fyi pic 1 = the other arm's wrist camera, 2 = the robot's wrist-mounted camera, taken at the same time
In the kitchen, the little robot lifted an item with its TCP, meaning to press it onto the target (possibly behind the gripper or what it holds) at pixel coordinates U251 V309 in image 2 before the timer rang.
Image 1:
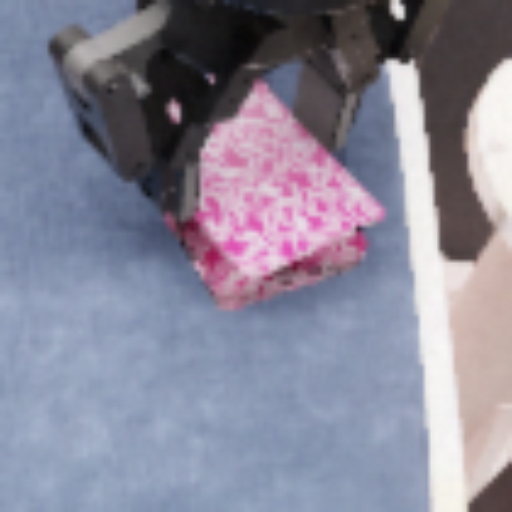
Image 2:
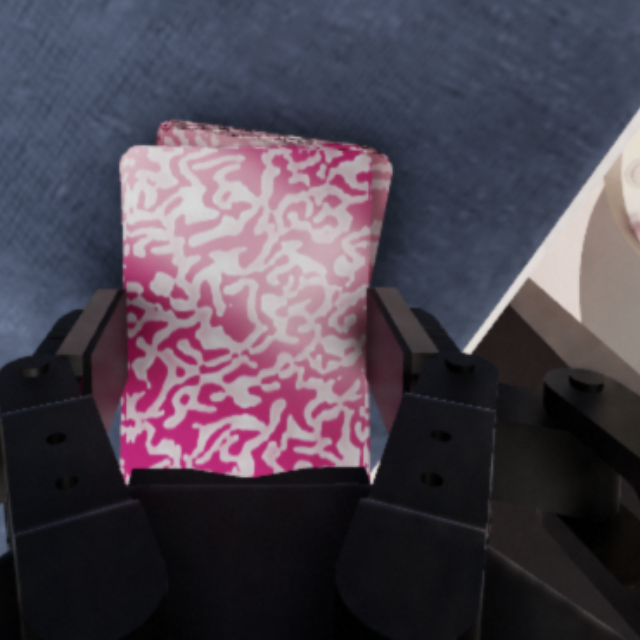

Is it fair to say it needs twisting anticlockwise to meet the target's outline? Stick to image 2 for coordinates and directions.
No

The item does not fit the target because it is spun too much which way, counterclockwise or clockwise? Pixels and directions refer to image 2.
counterclockwise

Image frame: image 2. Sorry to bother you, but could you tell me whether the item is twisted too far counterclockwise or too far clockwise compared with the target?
Counterclockwise

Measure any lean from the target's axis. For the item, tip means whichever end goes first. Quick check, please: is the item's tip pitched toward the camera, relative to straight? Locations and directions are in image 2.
No

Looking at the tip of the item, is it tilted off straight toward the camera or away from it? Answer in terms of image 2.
Away
